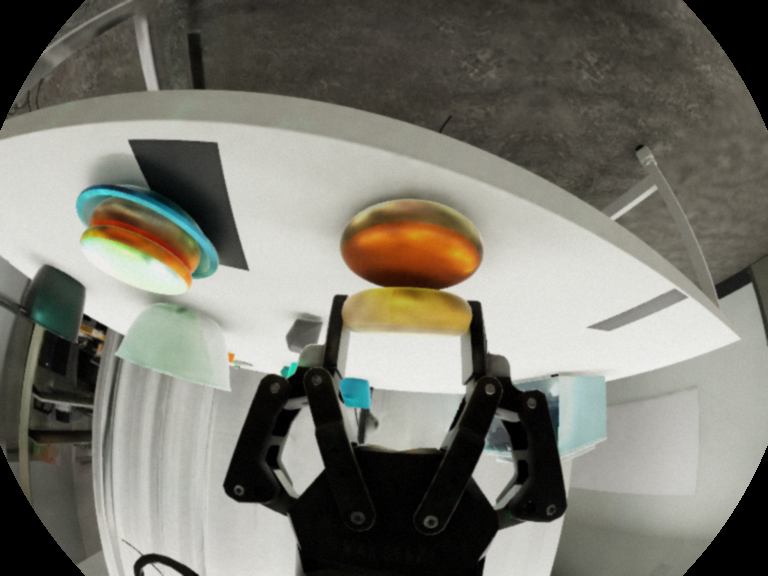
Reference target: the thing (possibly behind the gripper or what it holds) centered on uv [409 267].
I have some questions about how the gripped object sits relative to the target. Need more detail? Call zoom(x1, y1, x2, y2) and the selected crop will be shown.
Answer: zoom(310, 190, 520, 400)
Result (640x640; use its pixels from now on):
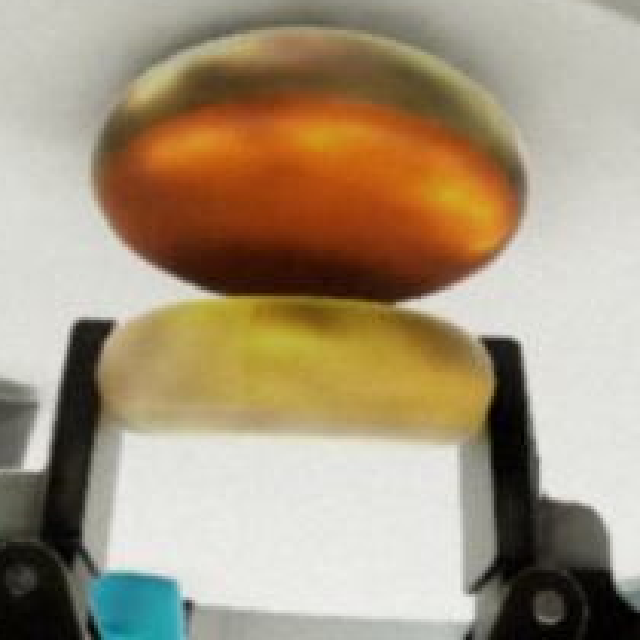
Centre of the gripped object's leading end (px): (302, 326)
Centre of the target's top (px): (304, 237)
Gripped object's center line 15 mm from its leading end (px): (298, 418)
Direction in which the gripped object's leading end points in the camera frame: [0.06, -0.98, 0.21]
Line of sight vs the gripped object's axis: 79°
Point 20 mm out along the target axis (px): (299, 364)
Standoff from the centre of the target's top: 7.1 mm
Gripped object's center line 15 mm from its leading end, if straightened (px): (298, 414)
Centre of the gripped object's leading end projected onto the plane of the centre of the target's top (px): (303, 286)
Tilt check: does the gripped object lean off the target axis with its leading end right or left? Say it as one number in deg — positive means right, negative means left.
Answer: 0
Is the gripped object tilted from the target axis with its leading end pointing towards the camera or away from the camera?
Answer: Towards
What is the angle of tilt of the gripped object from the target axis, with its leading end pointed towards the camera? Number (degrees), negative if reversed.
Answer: 12
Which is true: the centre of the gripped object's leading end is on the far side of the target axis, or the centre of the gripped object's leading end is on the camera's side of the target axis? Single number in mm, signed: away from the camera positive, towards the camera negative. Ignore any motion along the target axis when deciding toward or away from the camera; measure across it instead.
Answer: 17.0
